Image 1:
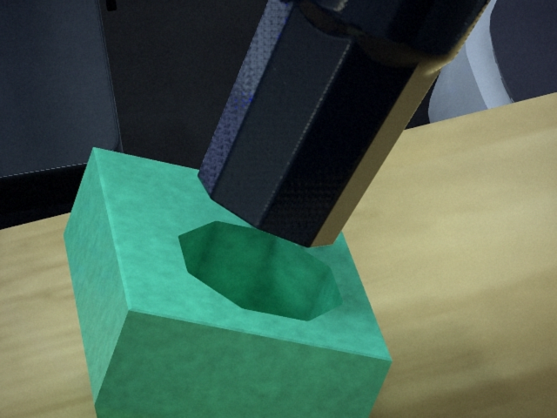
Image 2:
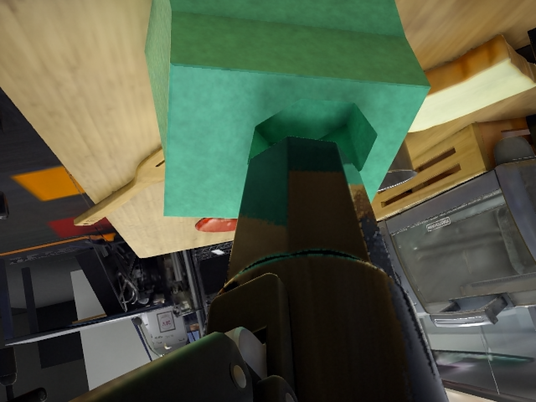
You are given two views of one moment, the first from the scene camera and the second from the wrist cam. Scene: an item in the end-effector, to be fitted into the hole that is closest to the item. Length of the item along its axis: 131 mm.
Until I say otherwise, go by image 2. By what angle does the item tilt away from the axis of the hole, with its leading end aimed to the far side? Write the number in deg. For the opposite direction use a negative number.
12
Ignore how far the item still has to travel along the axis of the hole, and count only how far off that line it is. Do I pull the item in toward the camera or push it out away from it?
Pull it in toward the camera, 1 mm.
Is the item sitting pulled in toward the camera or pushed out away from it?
Pushed out away from the camera, 1 mm.
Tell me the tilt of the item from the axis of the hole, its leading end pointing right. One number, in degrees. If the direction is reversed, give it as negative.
4
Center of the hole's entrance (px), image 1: [260, 269]
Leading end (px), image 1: [264, 211]
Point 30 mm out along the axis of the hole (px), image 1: [287, 199]
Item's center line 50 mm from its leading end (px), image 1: [326, 89]
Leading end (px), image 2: [300, 184]
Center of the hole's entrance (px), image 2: [311, 149]
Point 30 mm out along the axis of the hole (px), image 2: [322, 196]
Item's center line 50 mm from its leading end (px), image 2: [305, 263]
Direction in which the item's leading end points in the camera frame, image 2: [0.01, -0.63, 0.78]
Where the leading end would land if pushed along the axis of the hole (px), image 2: [294, 154]
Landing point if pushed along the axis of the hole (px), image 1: [247, 256]
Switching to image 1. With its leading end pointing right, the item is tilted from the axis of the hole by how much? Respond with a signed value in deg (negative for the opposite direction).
-6
